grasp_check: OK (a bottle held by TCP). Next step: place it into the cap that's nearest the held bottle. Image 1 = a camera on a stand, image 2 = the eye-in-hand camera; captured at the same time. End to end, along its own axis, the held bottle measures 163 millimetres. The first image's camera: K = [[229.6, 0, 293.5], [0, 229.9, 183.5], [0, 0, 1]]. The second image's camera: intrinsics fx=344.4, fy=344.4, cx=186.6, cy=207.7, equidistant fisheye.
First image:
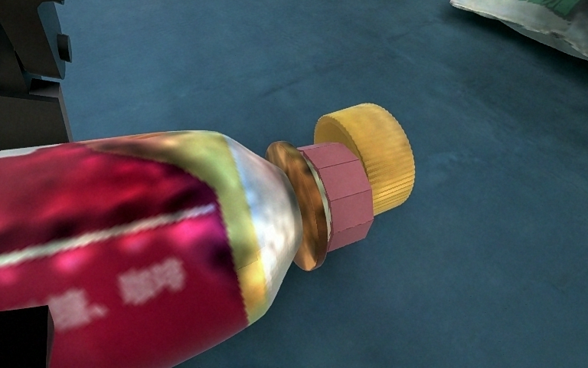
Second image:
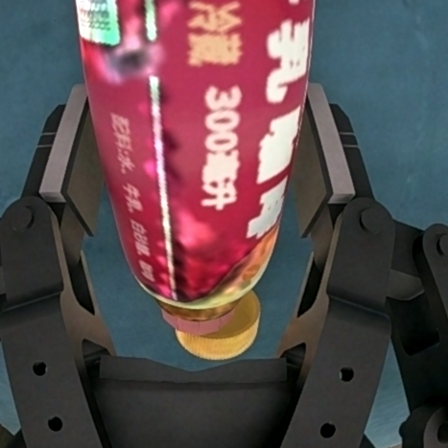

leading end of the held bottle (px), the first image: (339, 191)
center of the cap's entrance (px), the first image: (336, 170)
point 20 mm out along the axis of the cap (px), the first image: (283, 189)
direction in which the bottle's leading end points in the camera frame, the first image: [0.91, -0.23, 0.35]
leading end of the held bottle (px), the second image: (198, 302)
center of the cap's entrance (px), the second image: (217, 305)
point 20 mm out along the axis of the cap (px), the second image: (218, 271)
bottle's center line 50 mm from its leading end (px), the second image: (197, 216)
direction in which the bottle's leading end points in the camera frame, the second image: [0.03, 0.75, 0.66]
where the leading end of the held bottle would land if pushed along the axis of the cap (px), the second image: (198, 308)
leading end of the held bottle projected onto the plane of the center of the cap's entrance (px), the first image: (349, 187)

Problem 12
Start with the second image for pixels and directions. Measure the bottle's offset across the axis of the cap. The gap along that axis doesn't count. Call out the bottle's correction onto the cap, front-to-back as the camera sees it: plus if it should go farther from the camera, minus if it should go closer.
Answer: +2 mm

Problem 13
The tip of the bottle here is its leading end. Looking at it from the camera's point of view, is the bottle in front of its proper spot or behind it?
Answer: front

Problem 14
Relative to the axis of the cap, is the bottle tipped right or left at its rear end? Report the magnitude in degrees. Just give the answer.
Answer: right, 1 degree

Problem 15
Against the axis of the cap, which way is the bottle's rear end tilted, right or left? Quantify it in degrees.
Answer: right, 1 degree

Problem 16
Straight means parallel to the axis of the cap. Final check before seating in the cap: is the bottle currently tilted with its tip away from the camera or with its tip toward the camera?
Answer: It is tilted with its tip 11° away from the camera.

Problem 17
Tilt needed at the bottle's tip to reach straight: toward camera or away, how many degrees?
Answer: Toward, 11°

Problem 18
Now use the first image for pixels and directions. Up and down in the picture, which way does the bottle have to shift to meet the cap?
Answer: Up

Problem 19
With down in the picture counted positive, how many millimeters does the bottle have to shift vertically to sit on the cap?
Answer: -7 mm
